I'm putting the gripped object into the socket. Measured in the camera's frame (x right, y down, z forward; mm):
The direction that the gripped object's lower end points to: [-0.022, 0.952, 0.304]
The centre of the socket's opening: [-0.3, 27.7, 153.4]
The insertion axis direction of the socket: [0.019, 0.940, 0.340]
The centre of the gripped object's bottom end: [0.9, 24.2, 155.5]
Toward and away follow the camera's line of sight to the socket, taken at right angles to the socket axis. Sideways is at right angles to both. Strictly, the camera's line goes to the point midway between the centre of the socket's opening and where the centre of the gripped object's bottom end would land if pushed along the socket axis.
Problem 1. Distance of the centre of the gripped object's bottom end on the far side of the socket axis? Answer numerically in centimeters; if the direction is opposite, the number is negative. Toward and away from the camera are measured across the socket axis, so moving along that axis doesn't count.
0.32

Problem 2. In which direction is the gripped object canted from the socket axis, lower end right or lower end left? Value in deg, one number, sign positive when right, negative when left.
-2

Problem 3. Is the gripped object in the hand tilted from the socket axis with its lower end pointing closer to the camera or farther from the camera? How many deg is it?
closer, 2 deg

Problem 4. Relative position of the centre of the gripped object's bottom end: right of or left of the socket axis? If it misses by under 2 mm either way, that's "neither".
neither
